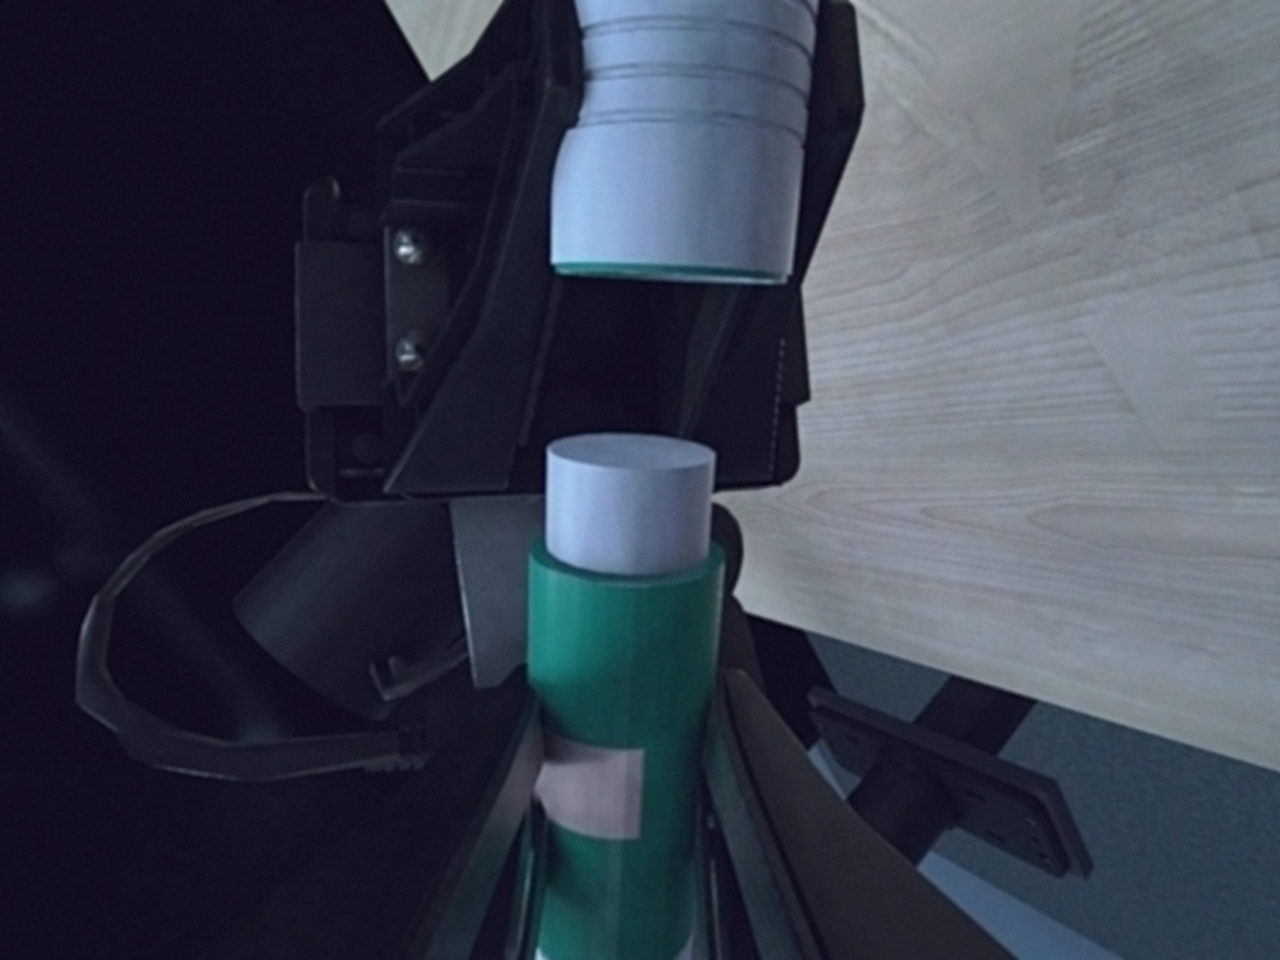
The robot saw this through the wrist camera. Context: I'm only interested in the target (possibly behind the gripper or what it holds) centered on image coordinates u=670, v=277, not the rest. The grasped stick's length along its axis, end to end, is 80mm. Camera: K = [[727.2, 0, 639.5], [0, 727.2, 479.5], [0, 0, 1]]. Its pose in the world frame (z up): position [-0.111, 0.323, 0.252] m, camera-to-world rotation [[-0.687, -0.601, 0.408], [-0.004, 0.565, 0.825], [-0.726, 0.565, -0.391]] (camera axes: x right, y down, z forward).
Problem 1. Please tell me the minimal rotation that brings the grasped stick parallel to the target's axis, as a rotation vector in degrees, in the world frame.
[0, 0, 0]

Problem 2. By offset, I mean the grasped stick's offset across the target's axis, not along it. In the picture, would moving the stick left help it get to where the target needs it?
No

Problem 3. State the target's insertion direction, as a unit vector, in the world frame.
[0.45, -0.75, -0.48]

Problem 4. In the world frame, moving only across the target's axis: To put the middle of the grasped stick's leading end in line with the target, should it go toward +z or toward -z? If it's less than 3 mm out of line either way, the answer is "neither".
neither

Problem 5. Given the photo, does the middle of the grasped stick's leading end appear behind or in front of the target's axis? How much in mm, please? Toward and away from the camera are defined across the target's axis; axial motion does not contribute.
Can't tell exactly from this view: probably between 1.0 mm behind and 14.0 mm behind. I'd look again from closer, or from another side.
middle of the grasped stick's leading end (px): (632, 449)
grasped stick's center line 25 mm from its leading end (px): (623, 641)
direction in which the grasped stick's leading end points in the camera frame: [0.05, -0.97, -0.24]
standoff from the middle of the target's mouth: 19.9 mm
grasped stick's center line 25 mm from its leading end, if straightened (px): (623, 640)
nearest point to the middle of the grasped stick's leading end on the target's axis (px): (660, 462)
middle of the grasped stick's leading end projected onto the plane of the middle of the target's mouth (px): (639, 277)
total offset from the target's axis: 6.6 mm
